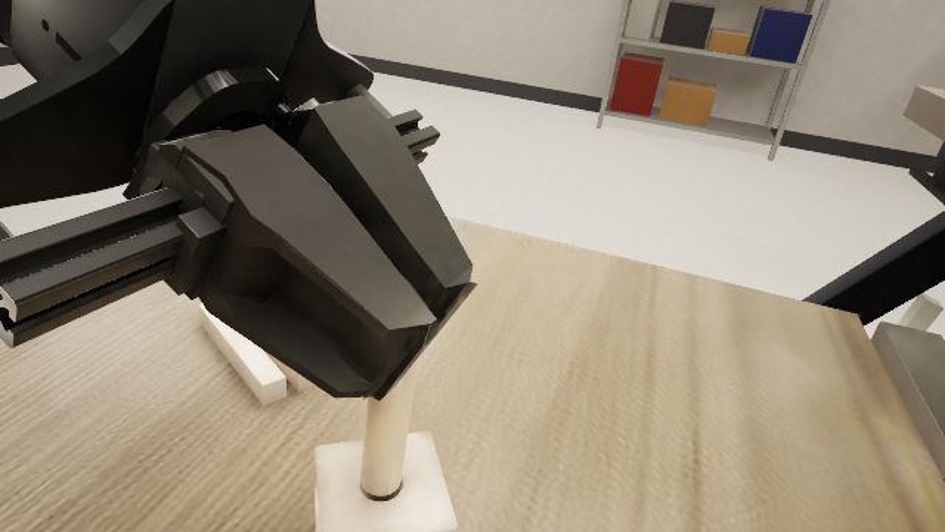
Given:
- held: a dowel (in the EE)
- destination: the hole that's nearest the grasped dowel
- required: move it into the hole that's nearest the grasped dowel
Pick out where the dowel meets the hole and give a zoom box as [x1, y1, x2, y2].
[280, 352, 460, 532]
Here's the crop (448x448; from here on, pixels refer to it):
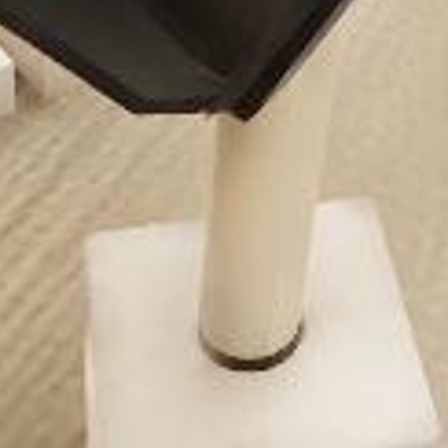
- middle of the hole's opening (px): [250, 327]
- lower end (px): [248, 318]
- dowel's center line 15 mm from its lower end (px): [262, 203]
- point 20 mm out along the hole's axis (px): [259, 163]
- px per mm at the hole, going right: 10.9
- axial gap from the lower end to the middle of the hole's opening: 1.6 mm
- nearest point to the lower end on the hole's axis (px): [251, 315]
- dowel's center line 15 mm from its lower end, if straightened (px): [255, 196]

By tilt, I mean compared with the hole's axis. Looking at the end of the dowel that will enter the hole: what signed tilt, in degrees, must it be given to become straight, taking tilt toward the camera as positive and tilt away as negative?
3°

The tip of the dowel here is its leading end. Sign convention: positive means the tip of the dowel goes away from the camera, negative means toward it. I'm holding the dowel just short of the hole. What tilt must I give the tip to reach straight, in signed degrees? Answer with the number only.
-3
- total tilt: 4°
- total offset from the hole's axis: 0.5 mm
